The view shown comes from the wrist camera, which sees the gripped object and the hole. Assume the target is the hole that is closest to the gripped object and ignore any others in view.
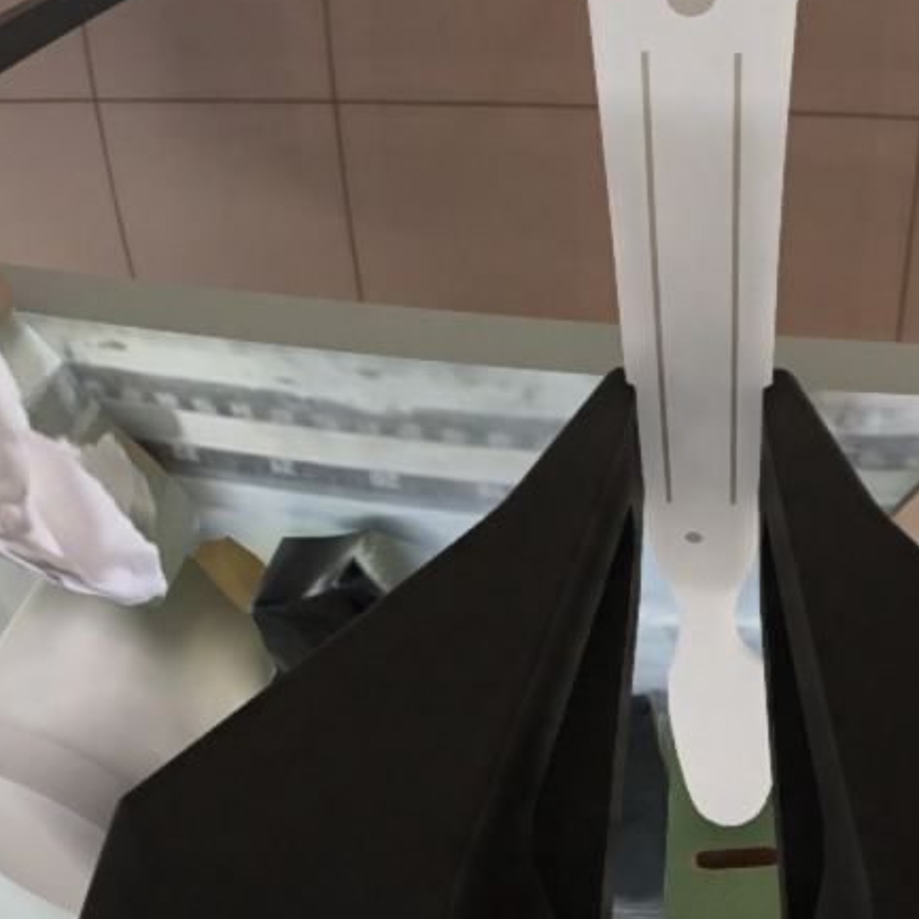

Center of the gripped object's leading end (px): (728, 822)
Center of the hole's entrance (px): (737, 858)
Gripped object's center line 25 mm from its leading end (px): (728, 781)
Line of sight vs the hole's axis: 30 degrees
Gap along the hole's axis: 1.58 cm
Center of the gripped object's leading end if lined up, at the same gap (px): (729, 822)
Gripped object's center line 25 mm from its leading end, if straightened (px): (714, 757)
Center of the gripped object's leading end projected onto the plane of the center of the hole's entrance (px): (736, 858)
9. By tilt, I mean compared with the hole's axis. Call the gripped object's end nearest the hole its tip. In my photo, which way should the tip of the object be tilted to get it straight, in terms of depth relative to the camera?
Toward the camera
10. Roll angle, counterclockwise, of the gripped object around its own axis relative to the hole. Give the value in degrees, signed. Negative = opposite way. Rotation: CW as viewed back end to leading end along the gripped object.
-2
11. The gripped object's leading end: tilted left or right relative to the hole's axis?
Left
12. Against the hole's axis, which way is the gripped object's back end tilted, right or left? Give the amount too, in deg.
Right, 4 degrees
